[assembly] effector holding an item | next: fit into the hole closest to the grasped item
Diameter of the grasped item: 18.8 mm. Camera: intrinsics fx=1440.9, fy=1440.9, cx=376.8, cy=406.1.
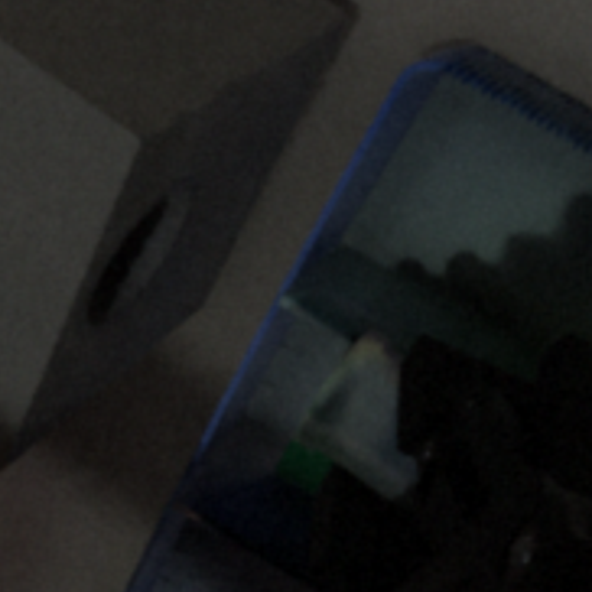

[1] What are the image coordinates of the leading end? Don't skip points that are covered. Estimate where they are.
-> (333, 383)
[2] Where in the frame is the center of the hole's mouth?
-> (139, 258)
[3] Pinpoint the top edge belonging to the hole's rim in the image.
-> (187, 191)
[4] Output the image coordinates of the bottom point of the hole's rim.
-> (90, 325)
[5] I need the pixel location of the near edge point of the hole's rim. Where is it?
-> (120, 245)
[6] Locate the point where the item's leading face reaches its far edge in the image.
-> (338, 387)
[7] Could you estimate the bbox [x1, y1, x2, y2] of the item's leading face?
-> [293, 327, 372, 439]
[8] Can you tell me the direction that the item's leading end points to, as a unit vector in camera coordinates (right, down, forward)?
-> [-0.82, -0.57, 0.06]
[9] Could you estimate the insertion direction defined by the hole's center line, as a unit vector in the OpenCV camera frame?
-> [-0.81, -0.58, 0.07]
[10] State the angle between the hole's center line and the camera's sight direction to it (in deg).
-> 75
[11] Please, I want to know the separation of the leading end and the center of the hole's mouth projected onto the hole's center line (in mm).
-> 33.6
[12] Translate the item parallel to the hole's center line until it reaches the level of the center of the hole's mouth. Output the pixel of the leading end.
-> (140, 245)
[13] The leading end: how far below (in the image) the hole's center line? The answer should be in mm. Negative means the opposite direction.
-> -1.6
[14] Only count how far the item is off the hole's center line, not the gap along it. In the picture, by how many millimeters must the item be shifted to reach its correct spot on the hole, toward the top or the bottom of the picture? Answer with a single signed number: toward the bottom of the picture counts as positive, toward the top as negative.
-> +1.6 mm
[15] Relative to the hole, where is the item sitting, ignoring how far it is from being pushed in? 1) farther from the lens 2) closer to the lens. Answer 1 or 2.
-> 2
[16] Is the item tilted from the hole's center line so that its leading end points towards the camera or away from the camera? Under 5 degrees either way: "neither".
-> neither
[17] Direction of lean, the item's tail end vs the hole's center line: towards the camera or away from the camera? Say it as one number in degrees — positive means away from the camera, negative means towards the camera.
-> 1
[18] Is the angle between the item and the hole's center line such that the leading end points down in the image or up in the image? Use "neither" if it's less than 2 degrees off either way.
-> neither
